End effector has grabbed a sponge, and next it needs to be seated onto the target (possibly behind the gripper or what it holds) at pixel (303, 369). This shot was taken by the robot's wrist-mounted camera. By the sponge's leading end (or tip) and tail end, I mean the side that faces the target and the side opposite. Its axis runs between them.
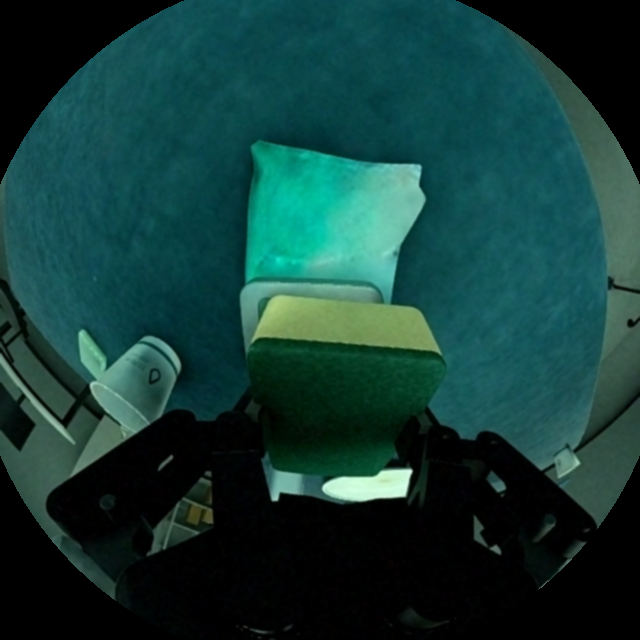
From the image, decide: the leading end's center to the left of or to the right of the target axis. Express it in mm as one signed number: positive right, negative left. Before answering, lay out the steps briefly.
Leading end at [335, 387], target at [303, 369]
Gap along the axis ≈ 9.5 mm
Pushed straight on, it lands at [336, 374]
Its miss has a component of 32.8 px right
Scale that way ≈ 1.82 px/mm
Offset = 32.8 / 1.82 = 18.0 mm
Final answer: 18.0
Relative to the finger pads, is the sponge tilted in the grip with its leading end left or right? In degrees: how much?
0°
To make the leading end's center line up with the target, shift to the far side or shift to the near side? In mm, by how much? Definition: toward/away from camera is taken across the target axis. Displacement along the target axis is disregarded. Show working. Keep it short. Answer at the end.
Leading end at [335, 387], target at [303, 369]
Gap along the axis ≈ 9.5 mm
Pushed straight on, it lands at [336, 374]
Its miss has a component of 1.9 px to the far side
Scale that way ≈ 1.24 px/mm
Offset = 1.9 / 1.24 = 1.5 mm
Final answer: near side, 1.5 mm
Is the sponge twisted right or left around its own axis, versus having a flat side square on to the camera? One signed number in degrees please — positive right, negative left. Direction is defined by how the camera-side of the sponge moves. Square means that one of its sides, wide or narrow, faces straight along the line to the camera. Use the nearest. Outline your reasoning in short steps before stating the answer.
Across its leading end, its midline runs from [273, 381] to [395, 390]
Square to the camera, that would run from [274, 384] to [396, 387]
So it's rolled about 5° right
Final answer: 5
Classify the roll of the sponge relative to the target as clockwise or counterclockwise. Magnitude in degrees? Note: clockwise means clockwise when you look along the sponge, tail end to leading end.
0°
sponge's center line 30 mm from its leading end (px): [333, 437]
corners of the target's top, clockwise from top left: [229, 276], [387, 289], [351, 423], [255, 412]
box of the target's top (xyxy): [229, 276, 387, 423]
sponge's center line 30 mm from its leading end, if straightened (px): [333, 437]
